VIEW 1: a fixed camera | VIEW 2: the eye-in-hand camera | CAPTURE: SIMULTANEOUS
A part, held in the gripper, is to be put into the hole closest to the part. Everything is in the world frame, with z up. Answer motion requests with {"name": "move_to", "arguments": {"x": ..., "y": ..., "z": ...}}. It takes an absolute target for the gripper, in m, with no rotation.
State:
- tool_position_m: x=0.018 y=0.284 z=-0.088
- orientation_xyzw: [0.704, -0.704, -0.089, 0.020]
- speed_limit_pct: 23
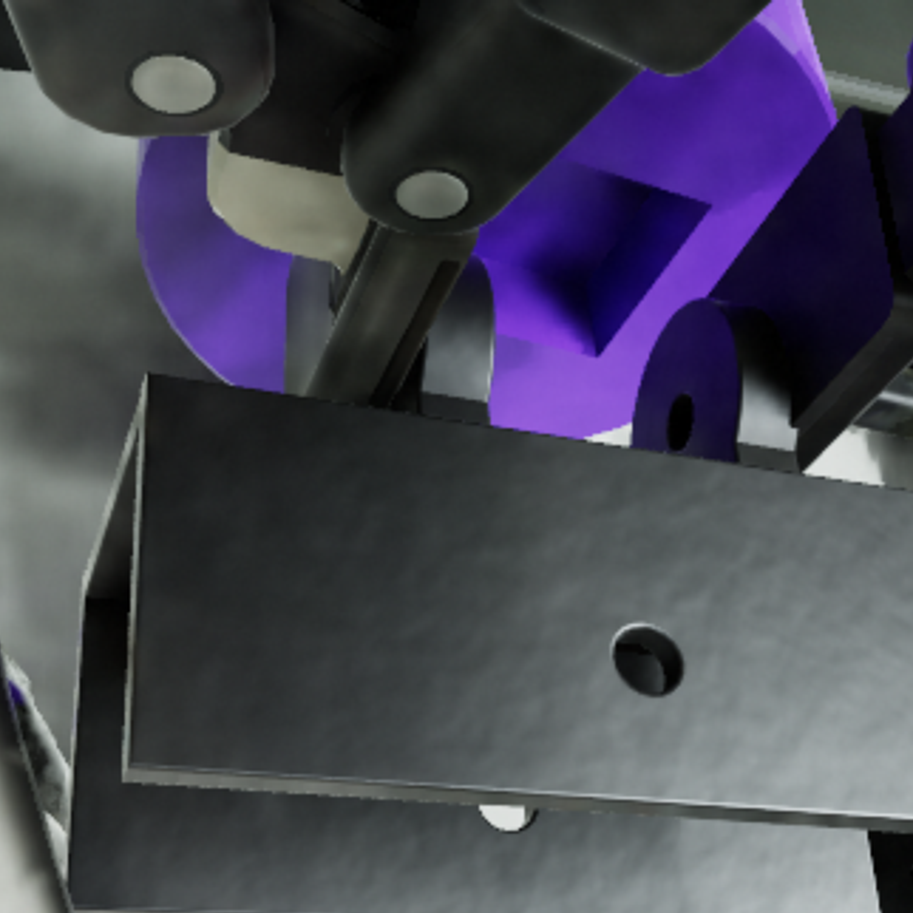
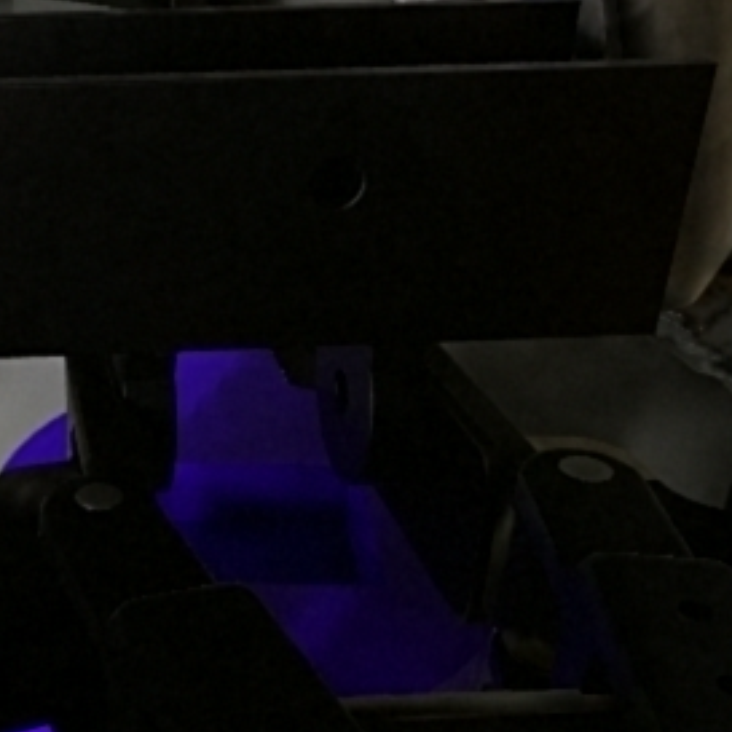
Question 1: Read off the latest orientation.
[0.704, -0.704, -0.089, 0.020]

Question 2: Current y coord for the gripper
0.284 m
